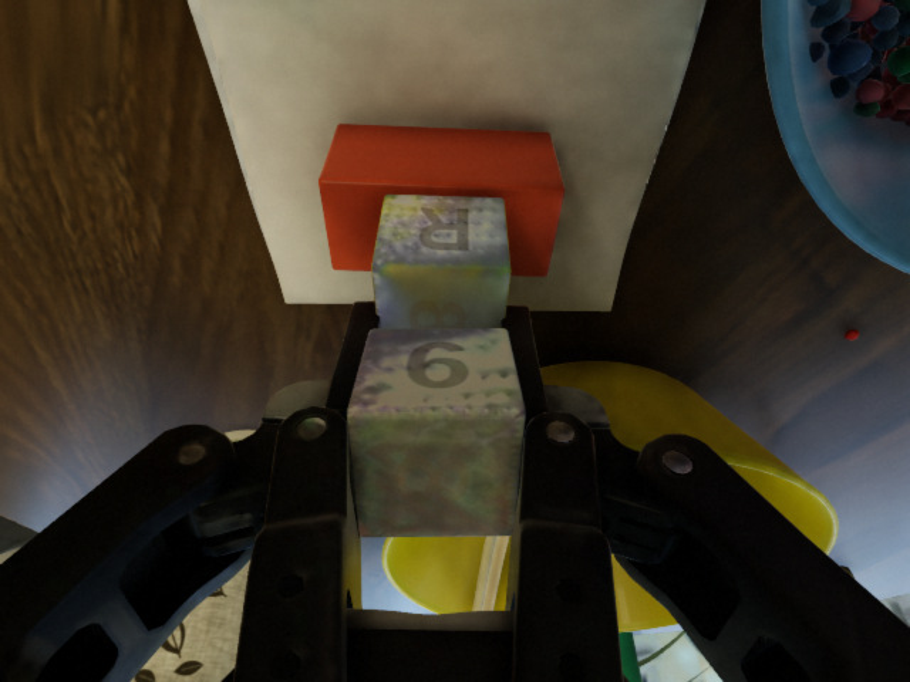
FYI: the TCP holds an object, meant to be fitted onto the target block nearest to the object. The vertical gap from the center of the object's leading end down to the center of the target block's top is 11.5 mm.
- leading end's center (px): (438, 384)
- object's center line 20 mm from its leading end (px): (437, 442)
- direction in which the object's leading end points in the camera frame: [-0.01, -0.48, 0.88]
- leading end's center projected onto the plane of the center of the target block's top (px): (439, 347)
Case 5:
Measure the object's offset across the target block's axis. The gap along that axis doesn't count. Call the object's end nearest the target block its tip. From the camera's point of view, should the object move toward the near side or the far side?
Toward the near side.
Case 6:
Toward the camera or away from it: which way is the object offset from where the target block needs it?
Away
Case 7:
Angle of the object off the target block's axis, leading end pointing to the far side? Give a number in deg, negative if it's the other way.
17
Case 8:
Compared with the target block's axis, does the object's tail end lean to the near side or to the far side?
near side
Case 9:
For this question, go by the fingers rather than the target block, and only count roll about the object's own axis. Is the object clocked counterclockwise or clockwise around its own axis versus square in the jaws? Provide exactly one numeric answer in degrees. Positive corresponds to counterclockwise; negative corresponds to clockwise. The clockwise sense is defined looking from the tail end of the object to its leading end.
1
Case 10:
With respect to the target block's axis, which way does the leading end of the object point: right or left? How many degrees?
0 degrees
